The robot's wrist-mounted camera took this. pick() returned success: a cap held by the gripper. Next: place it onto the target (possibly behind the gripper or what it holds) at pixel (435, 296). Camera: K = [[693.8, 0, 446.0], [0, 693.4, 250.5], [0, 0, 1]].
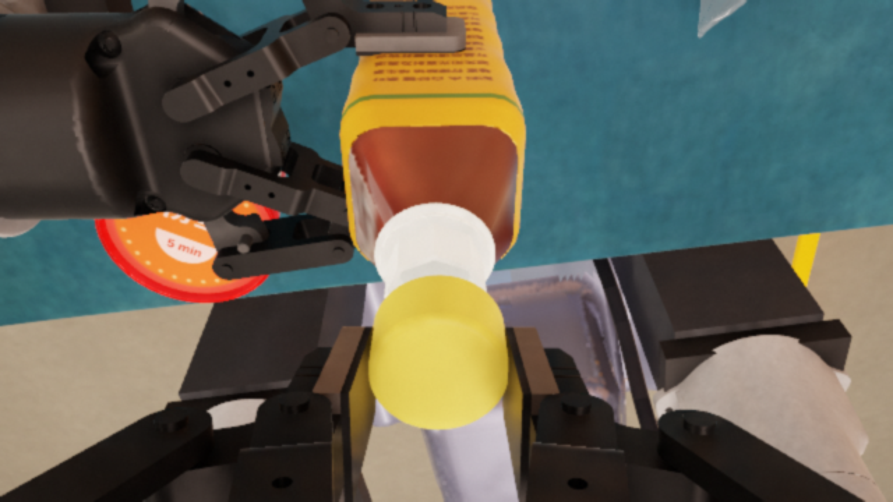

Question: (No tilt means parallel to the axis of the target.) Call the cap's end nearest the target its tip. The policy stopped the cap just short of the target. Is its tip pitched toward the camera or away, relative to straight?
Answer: Its tip is pitched away from the camera.

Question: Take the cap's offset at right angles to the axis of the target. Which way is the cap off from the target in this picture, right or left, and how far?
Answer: Right, 0.7 mm
